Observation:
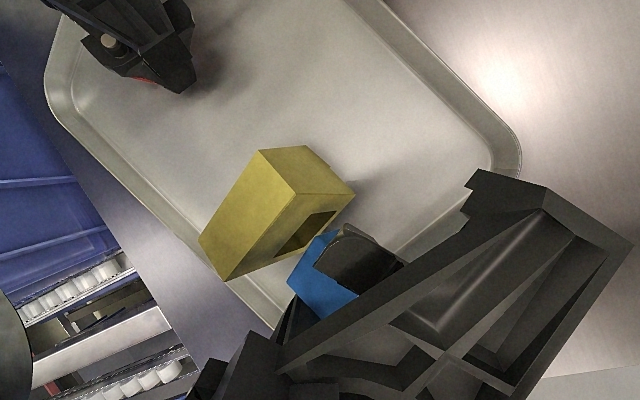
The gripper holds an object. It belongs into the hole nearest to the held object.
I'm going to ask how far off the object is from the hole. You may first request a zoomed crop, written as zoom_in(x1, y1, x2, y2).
zoom_in(230, 170, 370, 310)
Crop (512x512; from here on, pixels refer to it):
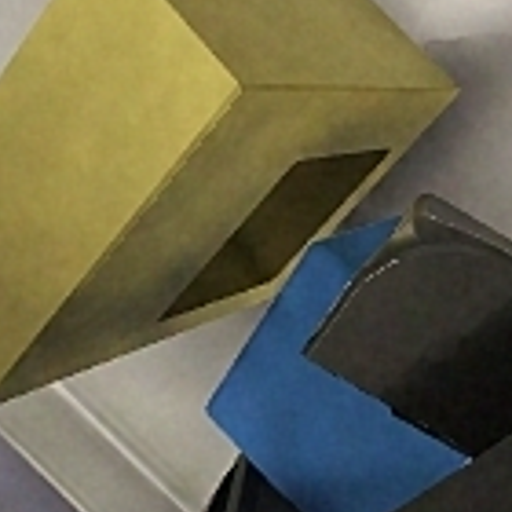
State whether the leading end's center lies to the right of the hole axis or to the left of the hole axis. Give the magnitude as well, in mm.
left, 5.2 mm
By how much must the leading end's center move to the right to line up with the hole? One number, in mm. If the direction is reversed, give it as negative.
5.2
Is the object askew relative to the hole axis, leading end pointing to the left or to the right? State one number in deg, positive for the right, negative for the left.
-8
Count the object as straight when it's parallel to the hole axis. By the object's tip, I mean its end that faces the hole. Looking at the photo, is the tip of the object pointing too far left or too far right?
It's pointing too far left.
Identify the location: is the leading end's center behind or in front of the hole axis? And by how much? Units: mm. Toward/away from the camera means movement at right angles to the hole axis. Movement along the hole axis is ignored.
Unclear from this view: somewhere between 15.0 mm in front and 3.0 mm in front. I'd look again from closer, or from another side.
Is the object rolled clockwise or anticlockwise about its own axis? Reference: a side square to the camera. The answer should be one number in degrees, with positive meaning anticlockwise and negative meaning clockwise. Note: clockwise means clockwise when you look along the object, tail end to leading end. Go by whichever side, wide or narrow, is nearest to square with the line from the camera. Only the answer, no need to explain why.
29
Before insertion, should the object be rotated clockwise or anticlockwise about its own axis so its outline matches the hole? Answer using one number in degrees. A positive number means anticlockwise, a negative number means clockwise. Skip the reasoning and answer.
0
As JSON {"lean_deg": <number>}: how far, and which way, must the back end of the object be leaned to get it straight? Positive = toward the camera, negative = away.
{"lean_deg": -5}
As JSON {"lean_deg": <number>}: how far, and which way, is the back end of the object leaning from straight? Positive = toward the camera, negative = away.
{"lean_deg": 5}
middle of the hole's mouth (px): x=282, y=230
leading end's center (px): x=306, y=304
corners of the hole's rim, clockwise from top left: x=296, y=160, x=394, y=147, x=272, y=281, x=154, y=324
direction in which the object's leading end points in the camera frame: [-0.72, -0.58, 0.37]
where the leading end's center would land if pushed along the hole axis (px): x=254, y=239
